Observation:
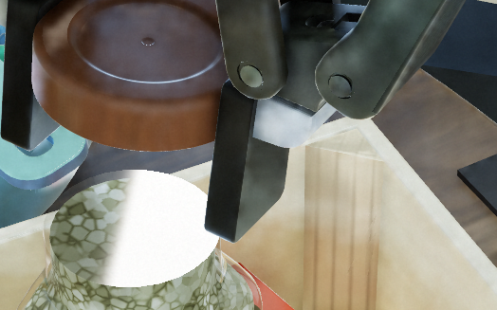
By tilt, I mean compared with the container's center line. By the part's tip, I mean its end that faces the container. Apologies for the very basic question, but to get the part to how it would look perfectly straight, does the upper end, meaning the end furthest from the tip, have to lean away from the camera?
No
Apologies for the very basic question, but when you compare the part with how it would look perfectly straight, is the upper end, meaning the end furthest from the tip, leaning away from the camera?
Yes
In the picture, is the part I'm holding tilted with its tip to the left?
Yes
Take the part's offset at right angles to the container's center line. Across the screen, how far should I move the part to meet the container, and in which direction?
3.6 mm to the left
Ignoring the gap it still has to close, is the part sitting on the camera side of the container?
No
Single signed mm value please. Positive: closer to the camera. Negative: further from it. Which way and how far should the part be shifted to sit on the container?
1.9
